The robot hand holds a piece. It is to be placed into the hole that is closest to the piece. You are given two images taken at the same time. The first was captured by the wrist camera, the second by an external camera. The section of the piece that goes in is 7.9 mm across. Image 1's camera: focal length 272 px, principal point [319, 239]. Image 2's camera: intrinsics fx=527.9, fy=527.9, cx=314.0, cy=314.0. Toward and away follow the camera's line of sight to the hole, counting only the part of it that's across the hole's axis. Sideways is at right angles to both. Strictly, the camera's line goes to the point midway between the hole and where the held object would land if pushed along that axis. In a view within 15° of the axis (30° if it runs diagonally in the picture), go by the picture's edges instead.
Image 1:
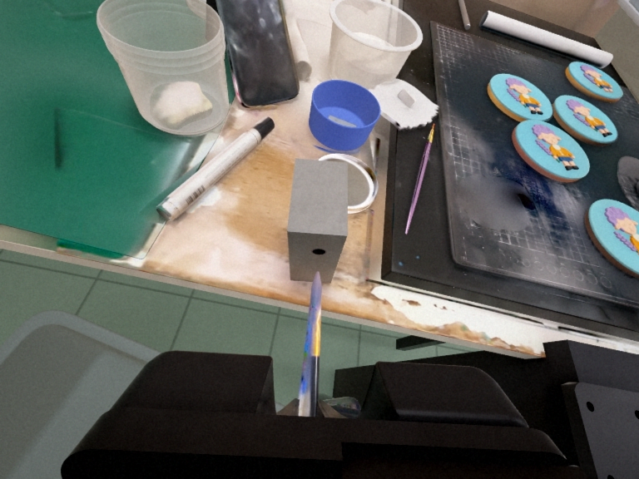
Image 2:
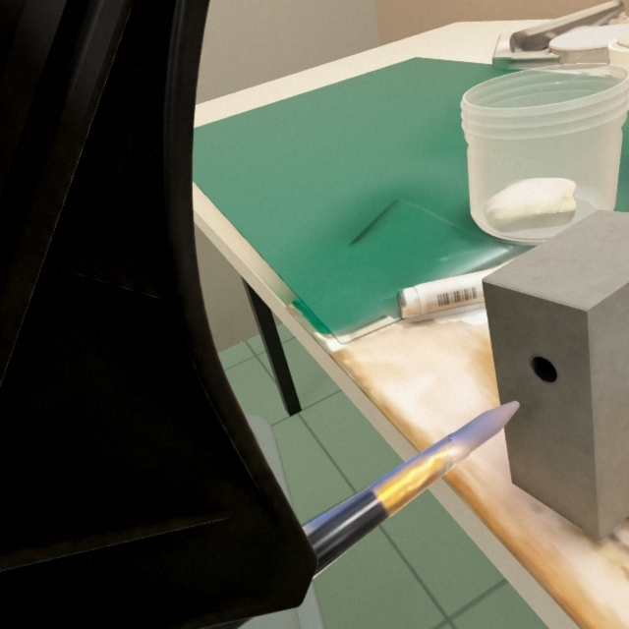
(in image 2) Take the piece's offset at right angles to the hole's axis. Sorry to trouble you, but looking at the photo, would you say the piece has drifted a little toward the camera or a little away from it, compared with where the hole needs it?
away
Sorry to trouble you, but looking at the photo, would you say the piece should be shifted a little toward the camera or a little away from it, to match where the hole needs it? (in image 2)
toward
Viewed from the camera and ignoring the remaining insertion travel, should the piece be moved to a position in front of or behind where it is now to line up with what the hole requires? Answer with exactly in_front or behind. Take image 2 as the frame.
in_front
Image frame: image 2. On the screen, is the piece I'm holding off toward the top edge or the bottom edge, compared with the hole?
bottom
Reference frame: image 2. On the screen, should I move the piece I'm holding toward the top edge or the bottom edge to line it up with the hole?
top
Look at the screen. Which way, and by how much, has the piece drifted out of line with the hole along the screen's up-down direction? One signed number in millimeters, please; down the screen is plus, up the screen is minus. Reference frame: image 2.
+3 mm
